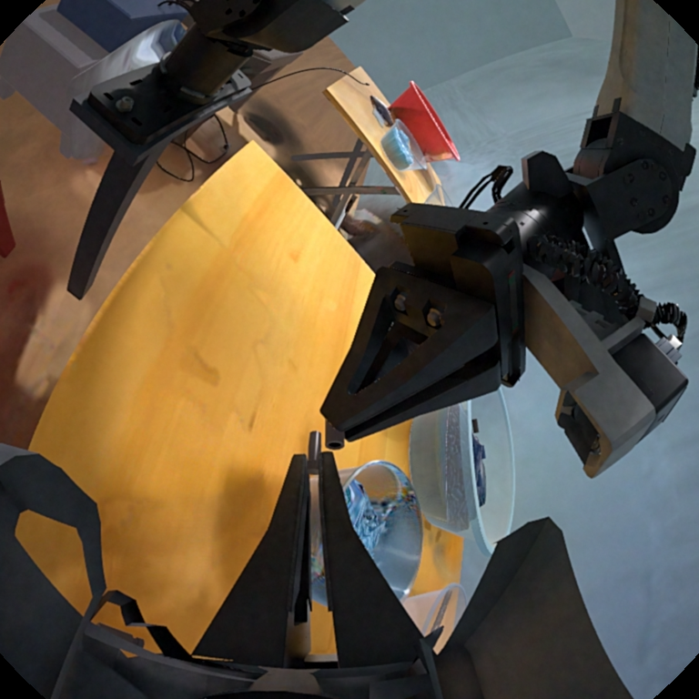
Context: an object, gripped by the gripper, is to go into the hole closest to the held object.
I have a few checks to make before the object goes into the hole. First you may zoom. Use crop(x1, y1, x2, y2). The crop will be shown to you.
crop(250, 390, 350, 490)
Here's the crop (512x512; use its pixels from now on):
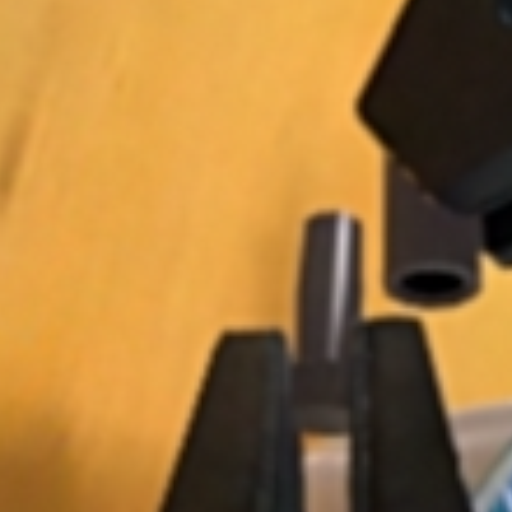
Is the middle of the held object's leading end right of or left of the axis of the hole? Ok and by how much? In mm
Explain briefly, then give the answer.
Leading end at (333, 224), hole at (432, 287)
Gap along the axis ≈ 3.2 mm
Pushed straight in, it lands at (335, 189)
Its miss has a component of 100.1 px left
Scale that way ≈ 12.48 px/mm
Offset = 100.1 / 12.48 = 8.0 mm
=> Left, 8.0 mm
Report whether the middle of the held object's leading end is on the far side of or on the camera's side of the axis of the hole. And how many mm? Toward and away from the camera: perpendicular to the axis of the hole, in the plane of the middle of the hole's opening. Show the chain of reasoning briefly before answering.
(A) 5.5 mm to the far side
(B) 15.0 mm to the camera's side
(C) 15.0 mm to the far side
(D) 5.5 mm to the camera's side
Leading end at (333, 224), hole at (432, 287)
Gap along the axis ≈ 3.2 mm
Pushed straight in, it lands at (335, 189)
Its miss has a component of 94.0 px towards the camera
Scale that way ≈ 6.28 px/mm
Offset = 94.0 / 6.28 = 15.0 mm
=> B
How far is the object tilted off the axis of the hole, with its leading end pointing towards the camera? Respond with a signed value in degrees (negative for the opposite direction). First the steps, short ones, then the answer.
If it were straight, the object would be seen about 59° from end-on
It's seen about 63° from end-on
Its tail end leans 63 - 59 = 4° away from the camera, so its leading end points towards the camera
=> 4
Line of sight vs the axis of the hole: 61°
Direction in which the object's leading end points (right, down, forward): [-0.01, -0.74, 0.67]
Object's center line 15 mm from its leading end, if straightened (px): (324, 403)
